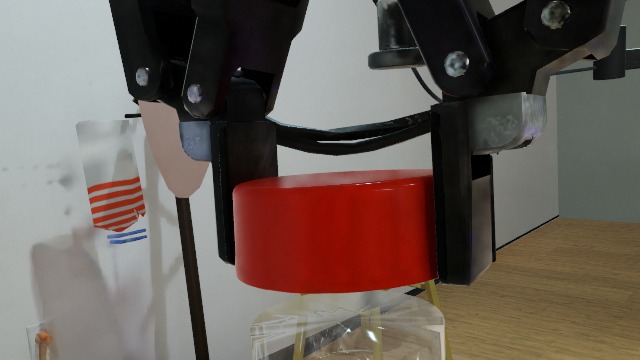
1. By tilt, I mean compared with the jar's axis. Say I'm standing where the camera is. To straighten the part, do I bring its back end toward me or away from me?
Toward

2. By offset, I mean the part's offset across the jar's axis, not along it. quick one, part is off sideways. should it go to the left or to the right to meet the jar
to the left

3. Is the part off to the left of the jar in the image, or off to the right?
It's off to the right.

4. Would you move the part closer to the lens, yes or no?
No

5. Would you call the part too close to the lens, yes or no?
Yes
